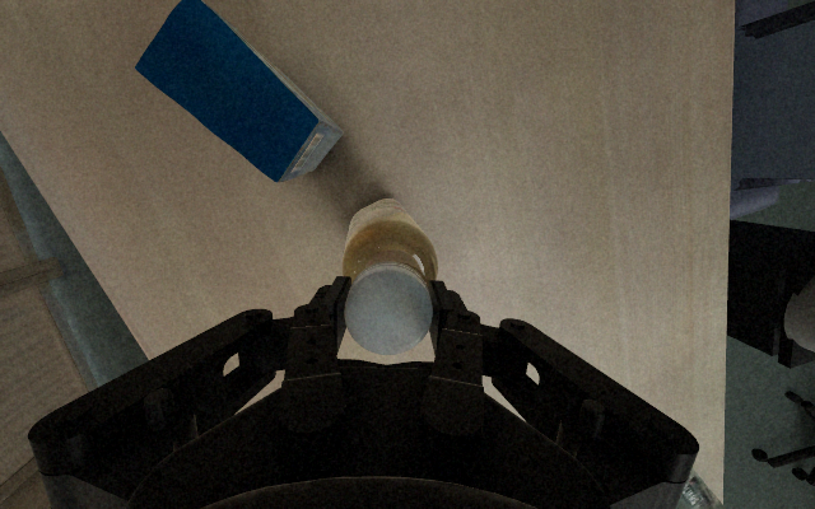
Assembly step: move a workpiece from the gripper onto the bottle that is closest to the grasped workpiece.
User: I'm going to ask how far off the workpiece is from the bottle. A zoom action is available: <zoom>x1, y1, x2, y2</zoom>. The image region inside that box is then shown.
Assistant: <zoom>320, 220, 460, 360</zoom>
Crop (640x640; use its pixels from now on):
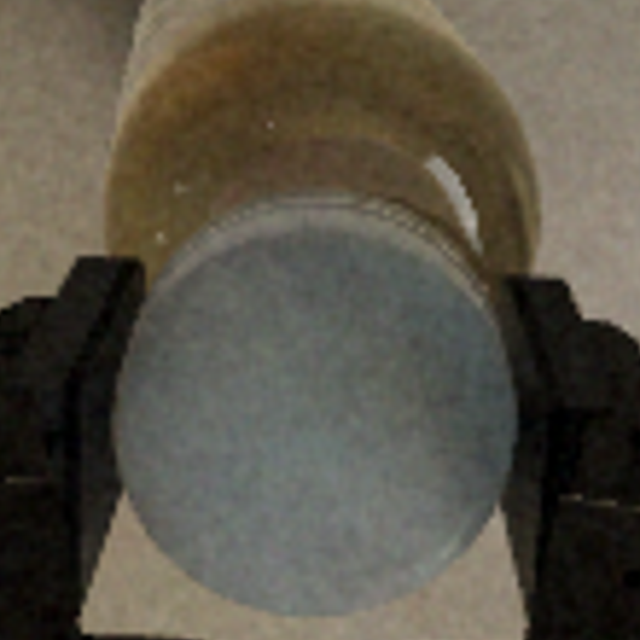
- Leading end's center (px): (317, 370)
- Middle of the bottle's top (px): (348, 339)
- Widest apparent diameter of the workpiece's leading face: 372 px
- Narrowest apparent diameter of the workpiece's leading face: 356 px
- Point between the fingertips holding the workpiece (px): (319, 367)
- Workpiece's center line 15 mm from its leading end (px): (316, 416)
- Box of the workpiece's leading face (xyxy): [130, 187, 502, 546]
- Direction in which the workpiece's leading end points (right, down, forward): [-0.05, -0.16, 0.99]
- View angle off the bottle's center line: 24 degrees
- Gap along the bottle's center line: 0.49 cm
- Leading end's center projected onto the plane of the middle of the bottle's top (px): (315, 352)
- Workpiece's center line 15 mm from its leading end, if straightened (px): (326, 432)

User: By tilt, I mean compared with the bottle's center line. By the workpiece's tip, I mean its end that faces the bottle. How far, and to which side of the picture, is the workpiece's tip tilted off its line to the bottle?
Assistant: 3° to the right

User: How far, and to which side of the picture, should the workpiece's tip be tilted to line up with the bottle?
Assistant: 3° to the left

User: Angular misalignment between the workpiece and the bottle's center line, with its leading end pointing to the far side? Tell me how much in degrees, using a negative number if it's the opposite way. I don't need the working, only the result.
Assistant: 7

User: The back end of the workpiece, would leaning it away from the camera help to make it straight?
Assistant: Yes
